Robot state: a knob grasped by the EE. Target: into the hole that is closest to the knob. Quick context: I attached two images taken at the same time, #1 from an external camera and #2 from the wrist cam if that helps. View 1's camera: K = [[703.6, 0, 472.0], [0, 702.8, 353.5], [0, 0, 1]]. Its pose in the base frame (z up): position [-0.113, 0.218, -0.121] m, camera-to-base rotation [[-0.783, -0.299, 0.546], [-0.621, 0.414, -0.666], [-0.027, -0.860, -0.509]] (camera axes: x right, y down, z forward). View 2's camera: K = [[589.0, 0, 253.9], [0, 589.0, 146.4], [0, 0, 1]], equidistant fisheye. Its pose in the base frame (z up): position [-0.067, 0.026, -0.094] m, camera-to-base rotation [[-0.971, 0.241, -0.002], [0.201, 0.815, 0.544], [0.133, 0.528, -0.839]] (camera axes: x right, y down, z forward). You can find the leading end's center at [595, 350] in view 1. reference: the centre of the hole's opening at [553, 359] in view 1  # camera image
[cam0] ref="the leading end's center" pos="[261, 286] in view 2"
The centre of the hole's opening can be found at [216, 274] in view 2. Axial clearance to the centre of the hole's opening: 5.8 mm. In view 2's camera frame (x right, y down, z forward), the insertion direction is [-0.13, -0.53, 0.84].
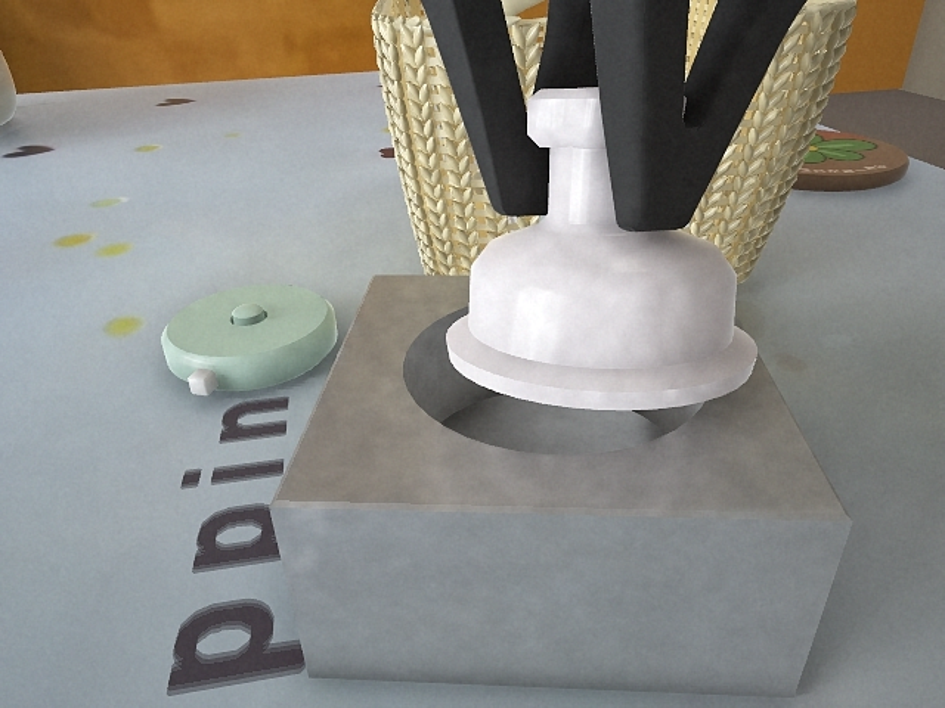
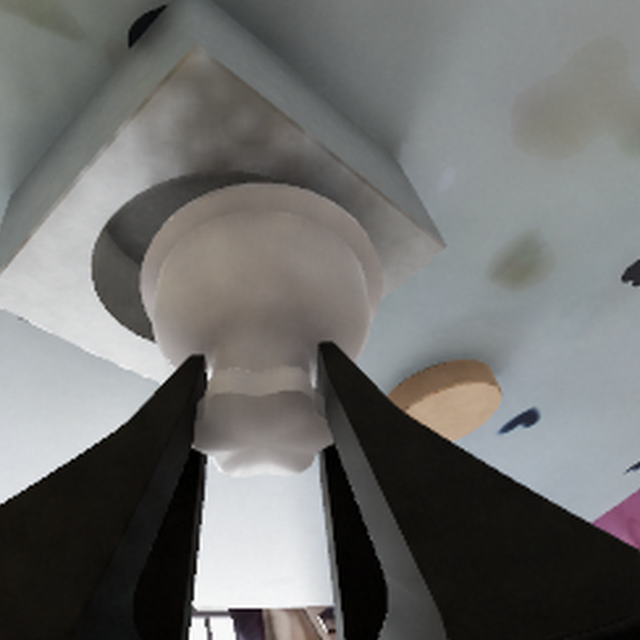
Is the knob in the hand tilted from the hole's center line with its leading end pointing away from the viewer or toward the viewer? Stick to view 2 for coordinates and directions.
Away
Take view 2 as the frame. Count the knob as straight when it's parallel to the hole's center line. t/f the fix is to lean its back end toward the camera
false
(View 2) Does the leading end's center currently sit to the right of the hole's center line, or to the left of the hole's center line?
Right
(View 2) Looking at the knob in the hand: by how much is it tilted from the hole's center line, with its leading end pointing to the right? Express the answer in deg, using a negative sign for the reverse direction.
7
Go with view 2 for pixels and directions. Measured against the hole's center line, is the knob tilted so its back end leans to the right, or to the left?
Left
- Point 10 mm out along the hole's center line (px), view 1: [555, 312]
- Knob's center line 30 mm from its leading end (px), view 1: [604, 177]
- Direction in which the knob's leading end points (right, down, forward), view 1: [0.01, 0.94, 0.33]
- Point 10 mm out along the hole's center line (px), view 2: [220, 306]
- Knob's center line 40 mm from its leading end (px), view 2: [261, 428]
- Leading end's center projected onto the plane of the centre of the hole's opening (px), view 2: [257, 268]
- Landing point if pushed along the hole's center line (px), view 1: [593, 378]
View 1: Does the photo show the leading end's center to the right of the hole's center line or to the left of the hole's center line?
Right
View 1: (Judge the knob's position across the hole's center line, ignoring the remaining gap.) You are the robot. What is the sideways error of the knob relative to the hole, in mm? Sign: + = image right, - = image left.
+7.5 mm
